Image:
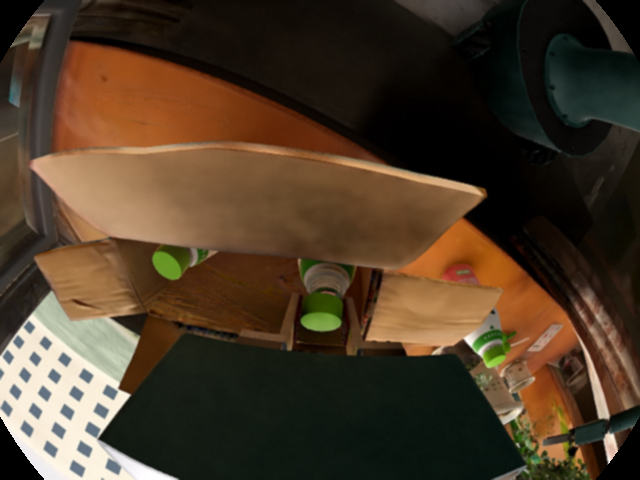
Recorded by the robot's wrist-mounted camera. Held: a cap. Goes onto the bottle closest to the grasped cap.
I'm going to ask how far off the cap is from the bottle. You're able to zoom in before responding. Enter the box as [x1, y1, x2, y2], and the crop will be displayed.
[280, 250, 380, 350]
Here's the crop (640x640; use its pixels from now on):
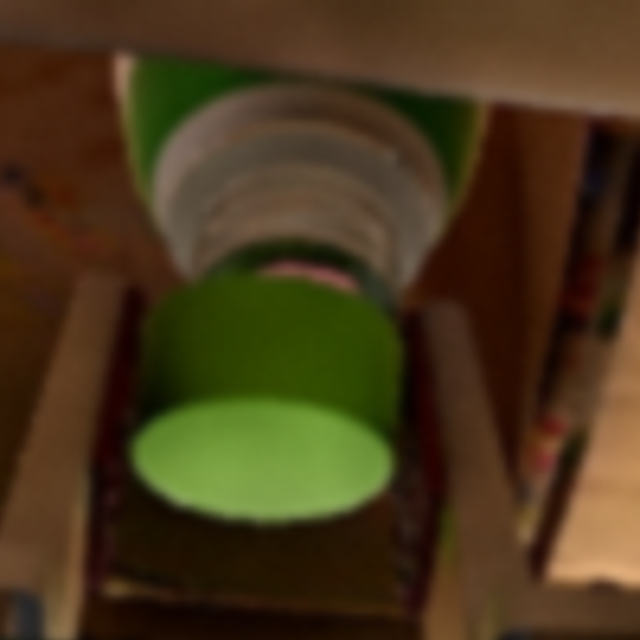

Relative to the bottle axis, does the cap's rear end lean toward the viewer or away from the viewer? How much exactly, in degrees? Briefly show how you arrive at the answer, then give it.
If it were straight, the cap would be seen about 46° from end-on
It's seen about 58° from end-on
Its rear end leans 58 - 46 = 12° away from the viewer, so its leading end points toward the viewer
Answer: 12° away

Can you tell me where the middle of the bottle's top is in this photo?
[293, 314]

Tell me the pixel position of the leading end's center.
[269, 346]

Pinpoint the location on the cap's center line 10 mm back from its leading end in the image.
[265, 418]

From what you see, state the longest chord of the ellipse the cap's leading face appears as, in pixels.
263

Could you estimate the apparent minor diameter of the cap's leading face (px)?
139

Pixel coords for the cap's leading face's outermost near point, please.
[272, 271]

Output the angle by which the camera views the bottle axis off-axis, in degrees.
45

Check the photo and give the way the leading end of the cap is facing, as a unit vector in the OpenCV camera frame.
[0.05, -0.68, 0.73]

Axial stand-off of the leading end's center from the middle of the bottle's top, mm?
5.5 mm

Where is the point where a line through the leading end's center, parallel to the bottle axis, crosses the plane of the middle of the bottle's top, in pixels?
[271, 314]
